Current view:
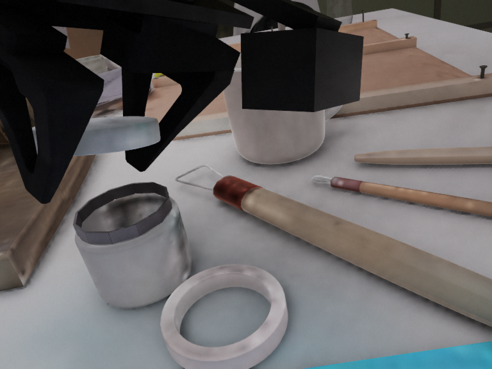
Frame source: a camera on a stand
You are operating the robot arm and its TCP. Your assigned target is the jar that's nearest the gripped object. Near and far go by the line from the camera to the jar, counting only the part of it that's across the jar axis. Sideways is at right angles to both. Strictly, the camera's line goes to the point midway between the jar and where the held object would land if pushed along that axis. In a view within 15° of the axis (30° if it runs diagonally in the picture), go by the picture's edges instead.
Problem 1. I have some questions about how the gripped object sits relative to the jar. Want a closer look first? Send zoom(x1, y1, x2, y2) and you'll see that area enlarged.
zoom(0, 40, 230, 270)
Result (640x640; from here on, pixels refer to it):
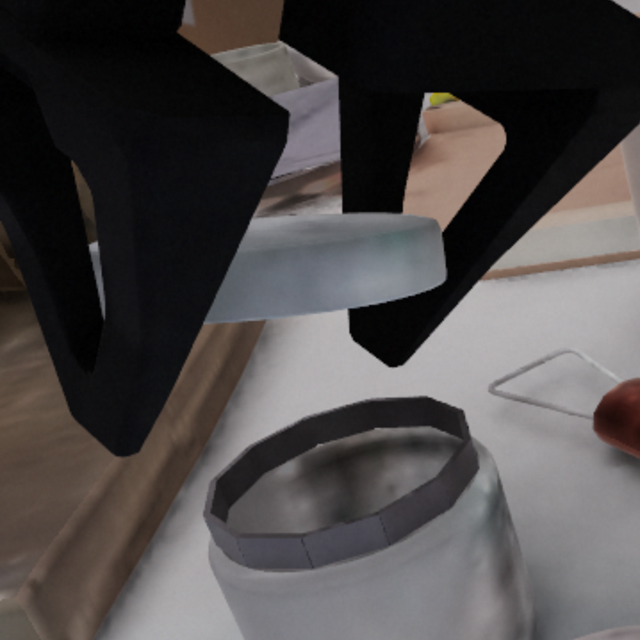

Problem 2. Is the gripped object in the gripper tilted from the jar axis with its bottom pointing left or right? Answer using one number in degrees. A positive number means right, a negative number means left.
-11

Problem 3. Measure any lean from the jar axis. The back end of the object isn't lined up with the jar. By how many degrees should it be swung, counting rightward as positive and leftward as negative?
-11°

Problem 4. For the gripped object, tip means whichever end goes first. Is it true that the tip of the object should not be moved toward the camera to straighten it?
Yes

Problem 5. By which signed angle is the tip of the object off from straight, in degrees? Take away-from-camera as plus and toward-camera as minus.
-8°

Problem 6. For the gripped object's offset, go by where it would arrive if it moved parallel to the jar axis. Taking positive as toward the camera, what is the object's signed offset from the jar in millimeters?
+6 mm

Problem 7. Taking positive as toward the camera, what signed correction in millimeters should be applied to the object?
-6 mm
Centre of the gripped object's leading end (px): x=276, y=290
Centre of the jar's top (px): x=339, y=460
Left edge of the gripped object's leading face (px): x=88, y=309
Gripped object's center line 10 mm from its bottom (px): x=268, y=235
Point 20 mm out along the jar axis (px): x=307, y=373
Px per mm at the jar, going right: 5.2
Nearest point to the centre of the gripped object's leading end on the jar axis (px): x=273, y=281
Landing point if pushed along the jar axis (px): x=343, y=472
